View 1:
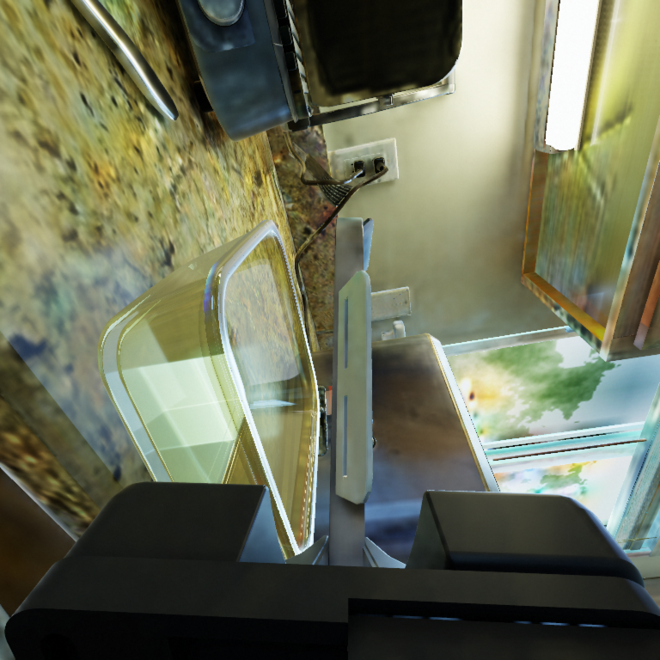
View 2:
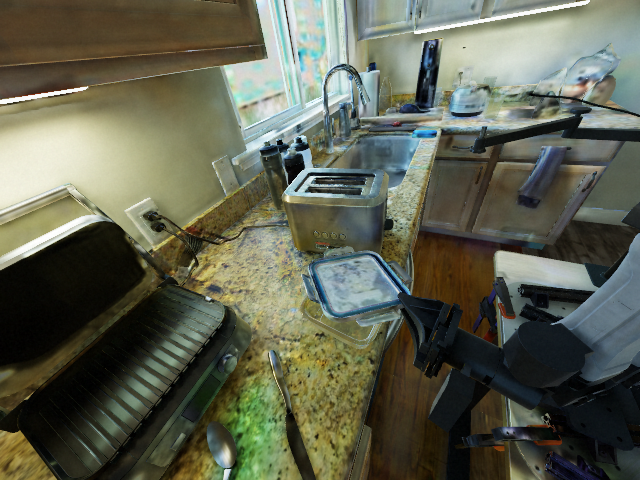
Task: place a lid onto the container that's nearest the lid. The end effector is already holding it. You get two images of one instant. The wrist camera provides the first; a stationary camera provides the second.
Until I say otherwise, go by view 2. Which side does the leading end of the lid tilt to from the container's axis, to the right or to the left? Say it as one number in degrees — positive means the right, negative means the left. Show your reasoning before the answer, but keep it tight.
Leading end at (355, 282)
20 mm back along its center line: (356, 275)
If it were straight, that would be at (354, 276)
The difference has a component of 1.2 px to the right
At about 0.5 px/mm, that's 1.2 / 0.5 = 2.4 mm
Its rear end leans asin(2.4 / 20) = 7° that way, so its leading end points to the left
Final answer: -7
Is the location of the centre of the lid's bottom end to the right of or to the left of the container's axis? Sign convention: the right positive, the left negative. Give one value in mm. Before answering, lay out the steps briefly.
Leading end at (355, 282), container at (347, 297)
Gap along the axis ≈ 23.8 mm
Pushed straight on, it lands at (355, 289)
Its miss has a component of 8.5 px to the right
Scale that way ≈ 0.47 px/mm
Offset = 8.5 / 0.47 = 18.1 mm
Final answer: +18.1
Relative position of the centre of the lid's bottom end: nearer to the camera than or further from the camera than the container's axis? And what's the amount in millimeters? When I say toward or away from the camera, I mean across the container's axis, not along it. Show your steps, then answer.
View 2: leading end at (355, 282), container at (347, 297)
View 1: leading end at (337, 404), container at (290, 369)
Let g be the gap along the axis, d the offset away from view 2's camera, and s the offset to the right in view 2
s ≈ 17.8 mm
In view 2 it looks 29.0 mm out along the axis: 0.59 g + 0.81 d - 0.02 s = 29.0
In view 1 it looks 24.8 mm out along the axis: 0.98 g + 0.18 d - 0.11 s = 24.8
Solving: g = 23.8 mm, d = 18.9 mm
Final answer: further, 18.9 mm
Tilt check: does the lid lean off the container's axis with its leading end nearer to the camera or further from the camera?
nearer
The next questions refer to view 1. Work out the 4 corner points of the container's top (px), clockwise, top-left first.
(276, 211), (321, 395), (311, 598), (199, 291)
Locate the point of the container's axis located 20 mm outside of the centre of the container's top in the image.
(323, 364)
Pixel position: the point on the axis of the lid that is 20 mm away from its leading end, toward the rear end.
(371, 405)
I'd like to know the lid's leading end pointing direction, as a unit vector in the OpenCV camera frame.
[-1.00, -0.01, 0.05]
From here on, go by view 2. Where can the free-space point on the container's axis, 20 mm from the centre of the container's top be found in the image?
(347, 291)
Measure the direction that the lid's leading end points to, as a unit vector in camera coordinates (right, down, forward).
[0.01, 0.84, 0.54]
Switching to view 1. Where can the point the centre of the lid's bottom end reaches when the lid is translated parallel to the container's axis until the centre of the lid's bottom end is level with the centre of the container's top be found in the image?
(299, 410)
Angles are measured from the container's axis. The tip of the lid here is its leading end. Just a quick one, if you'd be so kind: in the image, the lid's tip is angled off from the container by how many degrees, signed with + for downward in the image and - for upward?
-10°
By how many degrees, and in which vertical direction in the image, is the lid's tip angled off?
10° up
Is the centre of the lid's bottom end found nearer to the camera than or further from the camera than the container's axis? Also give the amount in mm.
Unclear from this view: probably between 5.0 mm further and 15.0 mm further. A closer look or another angle would help.
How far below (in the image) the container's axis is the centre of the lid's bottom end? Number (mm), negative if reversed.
+24.6
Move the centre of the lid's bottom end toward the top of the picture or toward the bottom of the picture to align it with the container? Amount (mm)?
up, 24.6 mm
